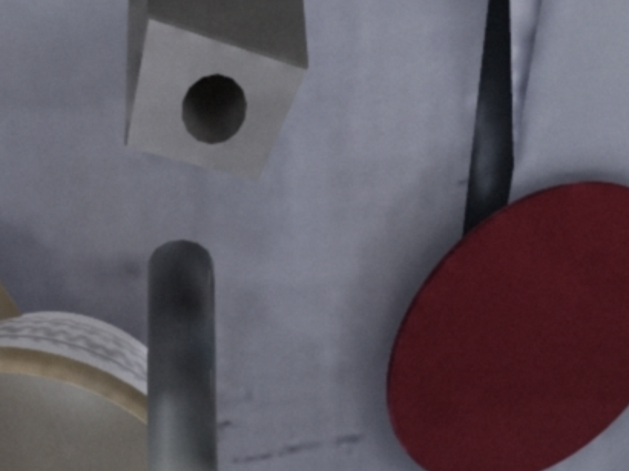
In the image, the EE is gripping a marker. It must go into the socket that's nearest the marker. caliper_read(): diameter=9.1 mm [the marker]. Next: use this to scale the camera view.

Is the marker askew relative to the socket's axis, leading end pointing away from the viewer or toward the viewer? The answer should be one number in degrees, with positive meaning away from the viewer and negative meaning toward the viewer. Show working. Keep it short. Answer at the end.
Leading end at [180, 261]
20 mm back along its center line: [181, 400]
If it were straight, that would be at [181, 394]
The difference has a component of 6.7 px away from the viewer
At about 4.36 px/mm, that's 6.7 / 4.36 = 1.5 mm
Its tail end leans asin(1.5 / 20) = 4° that way, so its leading end points toward the viewer
Final answer: -4

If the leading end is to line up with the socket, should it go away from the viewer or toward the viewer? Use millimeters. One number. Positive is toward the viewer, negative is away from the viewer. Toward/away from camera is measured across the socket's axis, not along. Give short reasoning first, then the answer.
Leading end at [180, 261], socket at [214, 111]
Gap along the axis ≈ 30.0 mm
Pushed straight in, it lands at [179, 92]
Its miss has a component of 21.1 px toward the viewer
Scale that way ≈ 7.2 px/mm
Offset = 21.1 / 7.2 = 2.9 mm
Final answer: -2.9
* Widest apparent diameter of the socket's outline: 71 px
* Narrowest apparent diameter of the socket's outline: 63 px
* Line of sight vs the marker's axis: 51°
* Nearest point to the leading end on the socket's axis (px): [218, 276]
